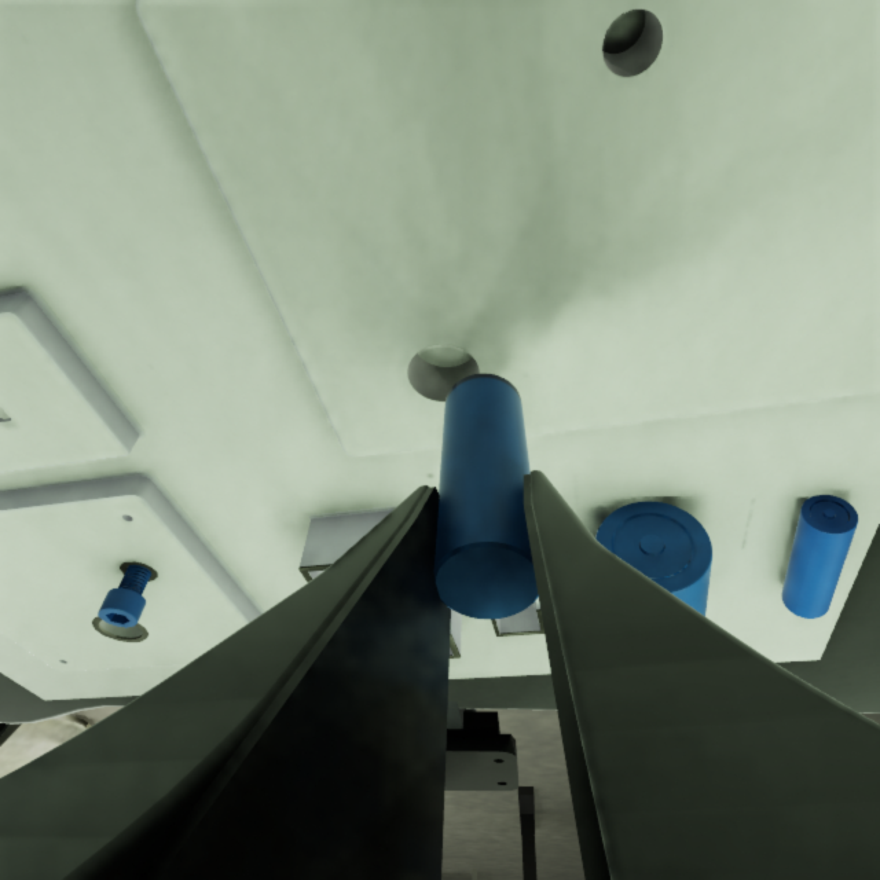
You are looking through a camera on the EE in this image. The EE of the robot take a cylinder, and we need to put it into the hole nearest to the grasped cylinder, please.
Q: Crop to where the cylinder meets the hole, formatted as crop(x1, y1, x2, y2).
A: crop(210, 240, 720, 750)
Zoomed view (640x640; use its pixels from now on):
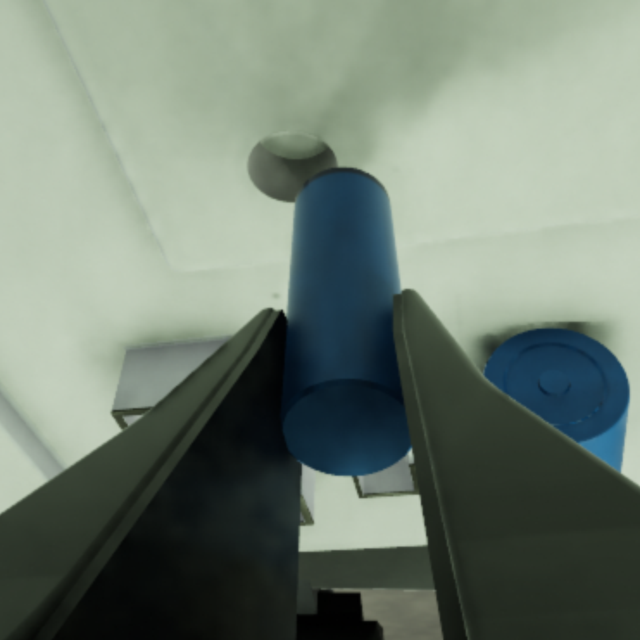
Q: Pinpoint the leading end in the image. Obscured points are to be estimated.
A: [342, 208]
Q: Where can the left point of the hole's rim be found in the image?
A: [247, 167]
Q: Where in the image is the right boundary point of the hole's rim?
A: [337, 170]
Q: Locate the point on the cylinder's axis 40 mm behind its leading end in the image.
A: [344, 373]
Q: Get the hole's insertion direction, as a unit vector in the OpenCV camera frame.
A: [0.05, -0.70, 0.71]
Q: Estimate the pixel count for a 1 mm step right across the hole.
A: 5.3
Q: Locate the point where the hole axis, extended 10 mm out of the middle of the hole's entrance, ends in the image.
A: [290, 204]
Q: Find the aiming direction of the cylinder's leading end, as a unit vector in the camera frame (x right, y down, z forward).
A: [0.05, -0.56, 0.82]
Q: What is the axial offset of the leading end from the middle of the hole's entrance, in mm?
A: 16.0 mm
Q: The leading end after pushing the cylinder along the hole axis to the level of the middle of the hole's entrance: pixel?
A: [342, 149]
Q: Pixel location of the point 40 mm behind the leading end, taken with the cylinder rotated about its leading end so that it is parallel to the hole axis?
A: [343, 411]
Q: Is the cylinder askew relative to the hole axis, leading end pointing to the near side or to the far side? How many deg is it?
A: far side, 10°
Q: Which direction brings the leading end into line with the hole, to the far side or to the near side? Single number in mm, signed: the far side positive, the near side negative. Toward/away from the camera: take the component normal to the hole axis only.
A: 4.8
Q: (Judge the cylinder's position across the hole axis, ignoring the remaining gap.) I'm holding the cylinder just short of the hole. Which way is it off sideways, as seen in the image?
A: Right.
